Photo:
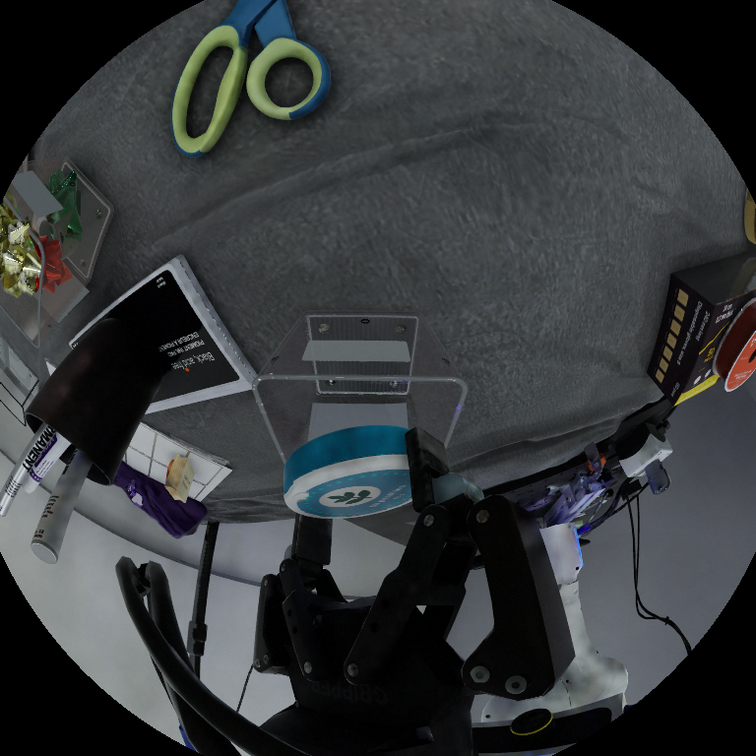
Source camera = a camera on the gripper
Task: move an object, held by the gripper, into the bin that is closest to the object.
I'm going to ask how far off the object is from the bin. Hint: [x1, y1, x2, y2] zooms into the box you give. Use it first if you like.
[150, 250, 510, 610]
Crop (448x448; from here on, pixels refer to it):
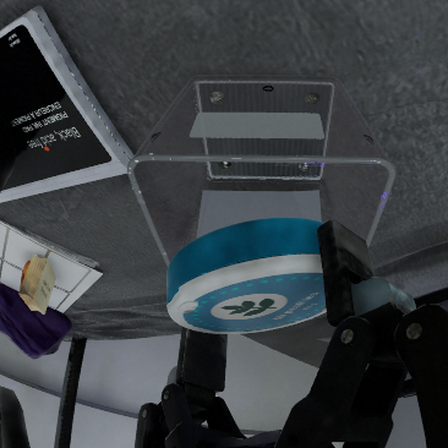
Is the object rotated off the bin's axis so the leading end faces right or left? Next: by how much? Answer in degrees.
left, 11.5°
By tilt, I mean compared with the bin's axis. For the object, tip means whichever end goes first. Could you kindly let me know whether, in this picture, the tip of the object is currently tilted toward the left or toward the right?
The tip is tilted toward the left.
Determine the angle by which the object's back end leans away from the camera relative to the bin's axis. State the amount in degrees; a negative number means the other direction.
+4.1
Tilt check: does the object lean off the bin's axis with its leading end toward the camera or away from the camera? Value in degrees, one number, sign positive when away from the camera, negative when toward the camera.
-4.1
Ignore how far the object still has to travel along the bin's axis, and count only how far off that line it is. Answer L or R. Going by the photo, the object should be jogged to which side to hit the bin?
R
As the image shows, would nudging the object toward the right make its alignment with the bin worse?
No
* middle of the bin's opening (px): [261, 240]
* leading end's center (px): [258, 263]
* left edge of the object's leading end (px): [171, 274]
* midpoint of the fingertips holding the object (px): [264, 266]
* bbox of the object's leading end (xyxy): [169, 214, 343, 295]
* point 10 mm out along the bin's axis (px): [260, 259]
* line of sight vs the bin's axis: 56.9°
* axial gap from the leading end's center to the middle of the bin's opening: 12.1 mm
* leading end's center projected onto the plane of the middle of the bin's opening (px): [259, 239]
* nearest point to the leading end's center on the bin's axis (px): [260, 263]
